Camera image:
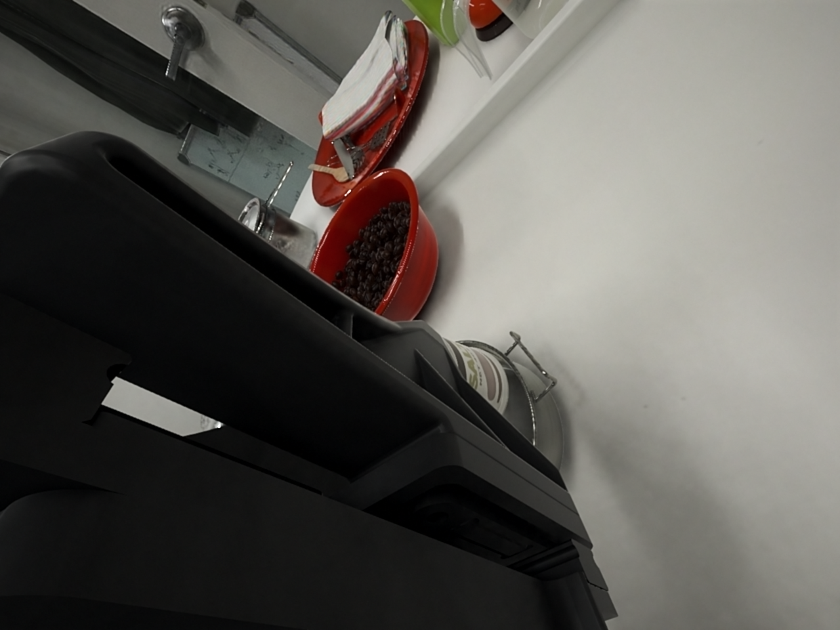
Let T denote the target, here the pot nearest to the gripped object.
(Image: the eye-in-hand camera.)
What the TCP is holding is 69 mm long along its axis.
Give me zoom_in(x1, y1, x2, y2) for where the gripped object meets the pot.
zoom_in(260, 120, 770, 630)
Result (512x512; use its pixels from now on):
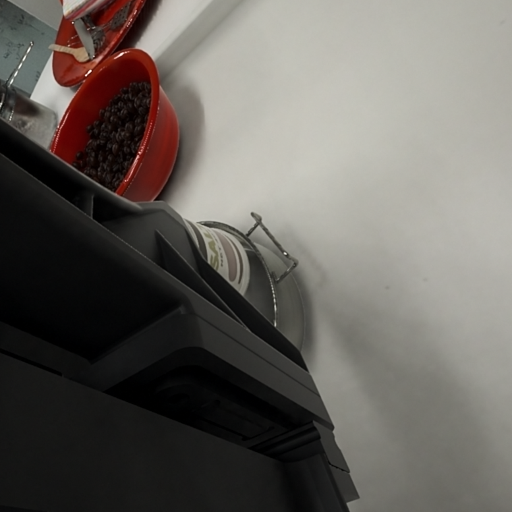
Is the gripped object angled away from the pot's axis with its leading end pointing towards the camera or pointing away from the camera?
Away
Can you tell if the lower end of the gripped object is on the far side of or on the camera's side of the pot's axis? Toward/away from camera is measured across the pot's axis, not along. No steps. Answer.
Camera's side
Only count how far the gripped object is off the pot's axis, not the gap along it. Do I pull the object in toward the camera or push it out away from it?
Push it out away from the camera, 12 mm.
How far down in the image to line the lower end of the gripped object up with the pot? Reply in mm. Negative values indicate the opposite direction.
21
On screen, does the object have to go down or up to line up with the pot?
Down
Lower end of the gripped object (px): (207, 272)
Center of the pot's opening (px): (193, 311)
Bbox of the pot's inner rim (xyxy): [136, 223, 273, 414]
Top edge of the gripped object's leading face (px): (214, 228)
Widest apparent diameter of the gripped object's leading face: 90 px
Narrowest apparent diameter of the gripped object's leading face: 80 px
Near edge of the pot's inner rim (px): (272, 330)
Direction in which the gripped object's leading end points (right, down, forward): [0.55, 0.29, 0.79]
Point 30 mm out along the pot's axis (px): (151, 305)
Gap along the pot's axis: 7 mm
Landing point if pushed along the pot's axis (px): (217, 274)
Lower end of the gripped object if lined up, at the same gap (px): (183, 309)
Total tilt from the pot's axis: 15°
